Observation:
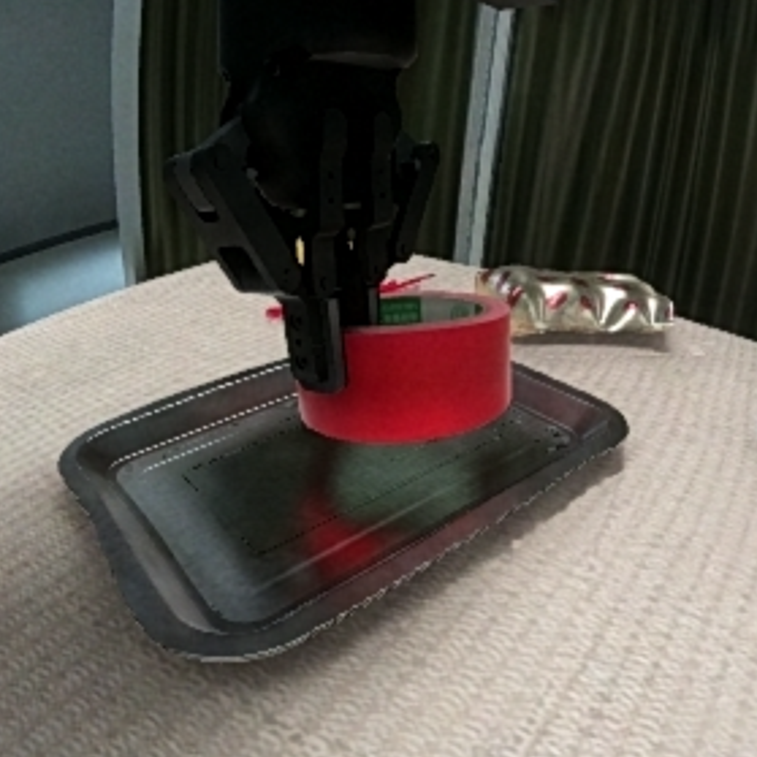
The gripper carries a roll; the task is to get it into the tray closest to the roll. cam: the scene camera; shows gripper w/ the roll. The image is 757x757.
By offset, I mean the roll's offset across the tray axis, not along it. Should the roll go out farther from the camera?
No

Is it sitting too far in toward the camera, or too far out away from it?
Too far out away from it

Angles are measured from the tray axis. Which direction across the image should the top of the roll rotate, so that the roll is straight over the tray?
Right

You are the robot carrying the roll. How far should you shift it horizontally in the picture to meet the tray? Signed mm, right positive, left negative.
-26.6 mm

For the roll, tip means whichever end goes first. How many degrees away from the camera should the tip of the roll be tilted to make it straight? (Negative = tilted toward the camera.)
6°
